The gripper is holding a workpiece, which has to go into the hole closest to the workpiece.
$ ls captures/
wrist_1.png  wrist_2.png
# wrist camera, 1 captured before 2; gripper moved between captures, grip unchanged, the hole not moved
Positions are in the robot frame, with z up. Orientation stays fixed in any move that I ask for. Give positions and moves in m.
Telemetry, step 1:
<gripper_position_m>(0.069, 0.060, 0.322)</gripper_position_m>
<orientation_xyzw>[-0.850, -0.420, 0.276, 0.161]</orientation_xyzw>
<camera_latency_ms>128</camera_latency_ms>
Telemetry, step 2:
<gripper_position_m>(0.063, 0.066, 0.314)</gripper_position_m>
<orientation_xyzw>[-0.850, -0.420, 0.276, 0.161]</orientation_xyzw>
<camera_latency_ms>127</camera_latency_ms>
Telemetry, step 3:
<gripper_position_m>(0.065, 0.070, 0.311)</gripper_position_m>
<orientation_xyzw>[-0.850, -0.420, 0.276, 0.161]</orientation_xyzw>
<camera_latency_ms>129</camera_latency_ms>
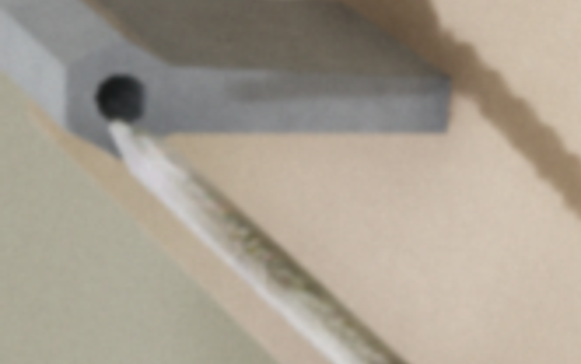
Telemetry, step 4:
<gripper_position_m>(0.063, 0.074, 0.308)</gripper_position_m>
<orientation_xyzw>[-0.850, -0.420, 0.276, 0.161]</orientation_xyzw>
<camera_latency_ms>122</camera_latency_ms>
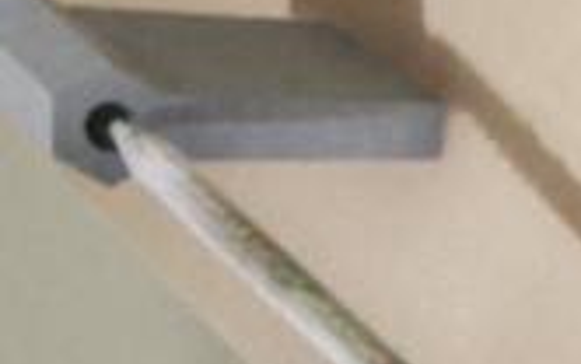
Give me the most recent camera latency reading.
122 ms
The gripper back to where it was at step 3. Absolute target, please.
(0.065, 0.070, 0.311)
